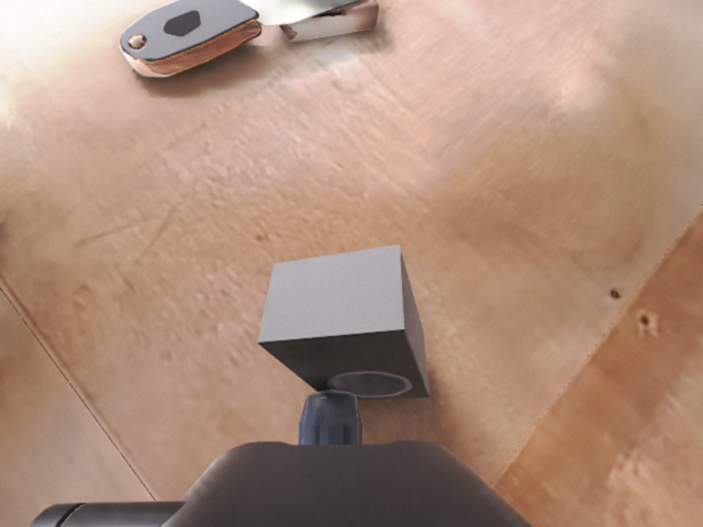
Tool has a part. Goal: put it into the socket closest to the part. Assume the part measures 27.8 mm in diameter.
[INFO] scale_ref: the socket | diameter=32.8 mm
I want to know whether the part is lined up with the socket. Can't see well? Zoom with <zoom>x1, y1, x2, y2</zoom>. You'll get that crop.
<zoom>240, 270, 480, 510</zoom>
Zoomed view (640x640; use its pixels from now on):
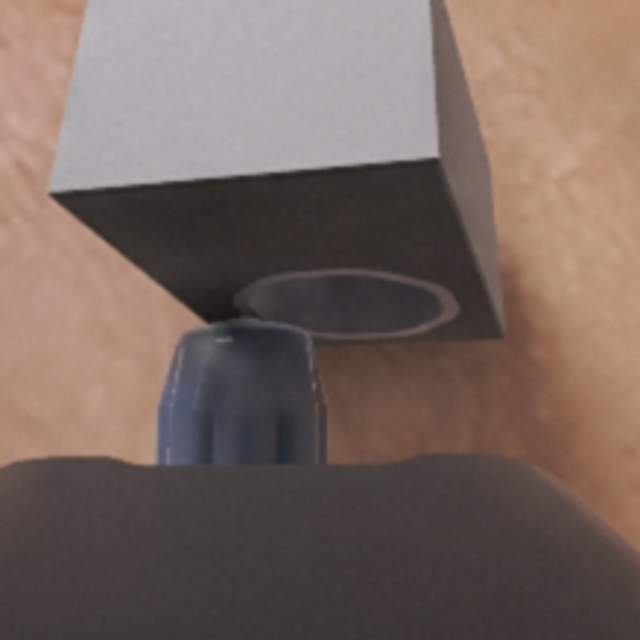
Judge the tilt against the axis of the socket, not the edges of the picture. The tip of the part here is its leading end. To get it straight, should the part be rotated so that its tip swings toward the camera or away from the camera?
Away from the camera
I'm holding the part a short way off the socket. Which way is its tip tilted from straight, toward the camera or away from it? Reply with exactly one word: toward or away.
toward
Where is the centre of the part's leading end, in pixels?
[244, 316]
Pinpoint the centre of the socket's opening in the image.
[345, 307]
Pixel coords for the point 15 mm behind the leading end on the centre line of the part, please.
[243, 413]
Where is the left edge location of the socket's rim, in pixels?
[248, 303]
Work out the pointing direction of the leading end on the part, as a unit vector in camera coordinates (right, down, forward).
[0.00, -0.94, 0.35]
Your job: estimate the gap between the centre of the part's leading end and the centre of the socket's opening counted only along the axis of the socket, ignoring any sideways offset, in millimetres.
2.0 mm
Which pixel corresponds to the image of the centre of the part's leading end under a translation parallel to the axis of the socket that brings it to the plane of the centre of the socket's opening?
[245, 305]
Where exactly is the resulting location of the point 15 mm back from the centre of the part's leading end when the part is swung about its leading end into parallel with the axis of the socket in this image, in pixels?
[238, 411]
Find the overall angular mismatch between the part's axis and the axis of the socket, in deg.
16 degrees
